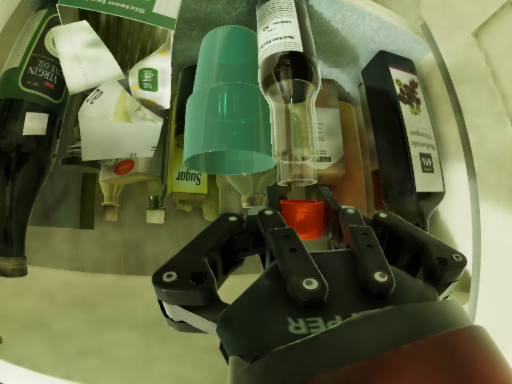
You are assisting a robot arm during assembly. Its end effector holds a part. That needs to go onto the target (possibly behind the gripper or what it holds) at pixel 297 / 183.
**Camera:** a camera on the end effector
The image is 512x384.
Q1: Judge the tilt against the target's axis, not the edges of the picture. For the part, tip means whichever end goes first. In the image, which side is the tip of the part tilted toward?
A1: Right
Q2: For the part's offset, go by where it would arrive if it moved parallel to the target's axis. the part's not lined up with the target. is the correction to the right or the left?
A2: to the left
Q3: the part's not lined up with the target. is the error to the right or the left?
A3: to the right
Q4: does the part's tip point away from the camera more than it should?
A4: no
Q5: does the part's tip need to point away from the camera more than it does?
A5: yes
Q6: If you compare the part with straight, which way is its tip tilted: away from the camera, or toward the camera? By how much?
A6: Toward the camera, 10 degrees
